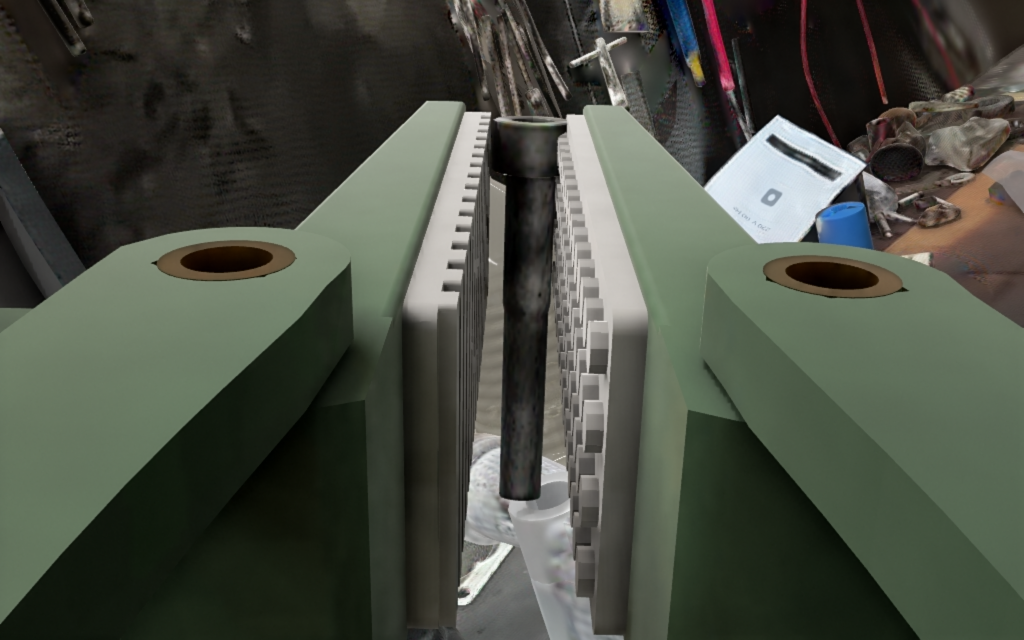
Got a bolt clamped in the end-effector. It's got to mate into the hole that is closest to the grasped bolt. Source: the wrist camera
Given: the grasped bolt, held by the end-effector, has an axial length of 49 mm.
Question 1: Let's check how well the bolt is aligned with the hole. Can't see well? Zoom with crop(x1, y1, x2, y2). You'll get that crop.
crop(300, 320, 610, 630)
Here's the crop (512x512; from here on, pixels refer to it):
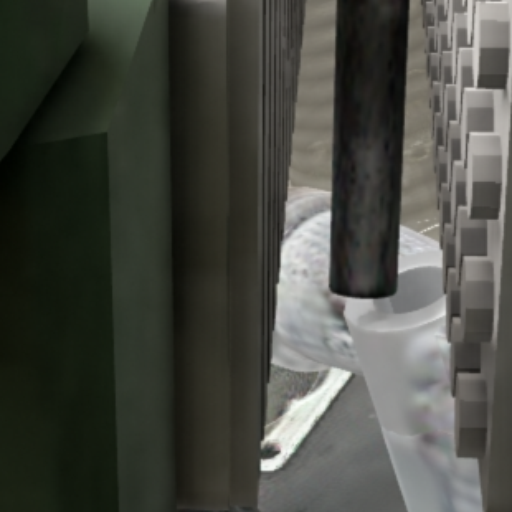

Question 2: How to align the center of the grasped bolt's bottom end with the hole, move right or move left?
right

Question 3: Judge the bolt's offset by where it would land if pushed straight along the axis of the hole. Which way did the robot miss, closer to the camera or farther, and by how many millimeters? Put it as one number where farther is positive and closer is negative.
-2 mm

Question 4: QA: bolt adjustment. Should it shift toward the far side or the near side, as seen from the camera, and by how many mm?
Far side, 2 mm

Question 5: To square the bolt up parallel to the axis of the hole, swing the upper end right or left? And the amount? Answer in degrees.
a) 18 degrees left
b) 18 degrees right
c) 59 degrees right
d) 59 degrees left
a

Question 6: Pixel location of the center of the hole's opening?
(411, 288)

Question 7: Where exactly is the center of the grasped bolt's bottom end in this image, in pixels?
(362, 293)

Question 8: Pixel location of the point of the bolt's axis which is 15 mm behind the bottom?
(368, 120)

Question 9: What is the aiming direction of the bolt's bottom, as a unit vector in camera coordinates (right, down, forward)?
[-0.03, 0.94, 0.35]

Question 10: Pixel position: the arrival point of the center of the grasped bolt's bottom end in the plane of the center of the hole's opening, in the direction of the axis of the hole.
(371, 317)

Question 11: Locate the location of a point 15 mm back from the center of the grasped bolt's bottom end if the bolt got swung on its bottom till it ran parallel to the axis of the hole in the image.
(306, 128)
